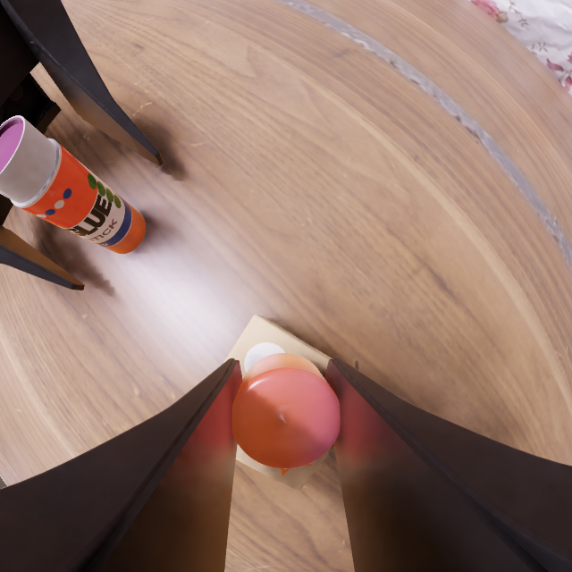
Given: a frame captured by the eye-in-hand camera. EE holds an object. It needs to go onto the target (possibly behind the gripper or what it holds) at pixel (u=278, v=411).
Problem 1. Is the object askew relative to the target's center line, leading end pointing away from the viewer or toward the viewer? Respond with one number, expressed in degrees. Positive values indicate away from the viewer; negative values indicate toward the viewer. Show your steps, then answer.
If it were straight, the object would be seen about 15° from end-on
It's seen about 16° from end-on
Its tail end leans 16 - 15 = 1° away from the viewer, so its leading end points toward the viewer
=> -1
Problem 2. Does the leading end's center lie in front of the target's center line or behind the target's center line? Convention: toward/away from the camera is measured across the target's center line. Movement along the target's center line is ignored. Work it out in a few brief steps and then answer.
Leading end at [283, 394], target at [278, 411]
Gap along the axis ≈ 4.6 mm
Pushed straight on, it lands at [282, 390]
Its miss has a component of 20.6 px toward the viewer
Scale that way ≈ 2.79 px/mm
Offset = 20.6 / 2.79 = 7.4 mm
=> in front
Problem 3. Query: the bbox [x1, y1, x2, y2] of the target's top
[182, 312, 375, 493]
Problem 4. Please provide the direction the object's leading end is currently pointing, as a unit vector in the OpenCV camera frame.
[-0.04, 0.09, 1.00]
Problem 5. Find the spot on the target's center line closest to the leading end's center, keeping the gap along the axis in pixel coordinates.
[278, 416]
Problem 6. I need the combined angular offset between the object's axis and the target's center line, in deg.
1°
